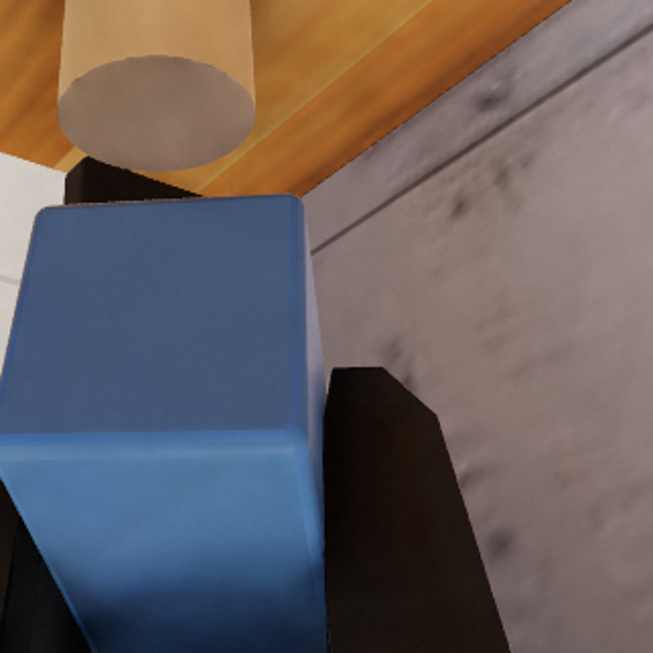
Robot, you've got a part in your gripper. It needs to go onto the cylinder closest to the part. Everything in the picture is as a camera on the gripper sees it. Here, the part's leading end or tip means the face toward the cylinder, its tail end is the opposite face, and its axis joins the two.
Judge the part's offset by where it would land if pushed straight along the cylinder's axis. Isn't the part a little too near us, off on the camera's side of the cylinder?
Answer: Yes
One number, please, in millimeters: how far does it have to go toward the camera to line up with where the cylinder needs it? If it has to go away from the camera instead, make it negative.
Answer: -1.6 mm
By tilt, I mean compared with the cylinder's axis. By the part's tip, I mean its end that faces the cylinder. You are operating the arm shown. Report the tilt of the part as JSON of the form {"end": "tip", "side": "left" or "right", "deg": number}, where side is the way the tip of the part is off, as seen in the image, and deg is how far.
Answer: {"end": "tip", "side": "right", "deg": 4}
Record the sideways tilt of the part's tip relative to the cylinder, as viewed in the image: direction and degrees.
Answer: Right, 4°
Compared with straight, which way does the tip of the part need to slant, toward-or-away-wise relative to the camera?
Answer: Toward the camera
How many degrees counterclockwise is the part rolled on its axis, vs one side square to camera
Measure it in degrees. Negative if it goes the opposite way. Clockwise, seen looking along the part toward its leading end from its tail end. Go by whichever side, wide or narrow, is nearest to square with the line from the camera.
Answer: 10
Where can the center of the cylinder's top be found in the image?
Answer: [156, 118]
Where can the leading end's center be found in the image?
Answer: [206, 361]
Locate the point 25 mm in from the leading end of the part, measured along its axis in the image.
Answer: [193, 562]
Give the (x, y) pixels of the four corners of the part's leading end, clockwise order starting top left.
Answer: [33, 199], [303, 184], [340, 487], [136, 489]
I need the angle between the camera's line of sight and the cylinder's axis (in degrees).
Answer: 54°
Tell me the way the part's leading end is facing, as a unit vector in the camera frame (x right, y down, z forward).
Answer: [0.08, -0.66, 0.74]
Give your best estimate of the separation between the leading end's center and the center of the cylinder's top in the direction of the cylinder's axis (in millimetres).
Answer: 37.5 mm
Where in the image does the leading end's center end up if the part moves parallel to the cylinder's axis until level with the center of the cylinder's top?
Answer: [201, 112]
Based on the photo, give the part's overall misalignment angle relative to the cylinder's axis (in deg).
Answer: 12°
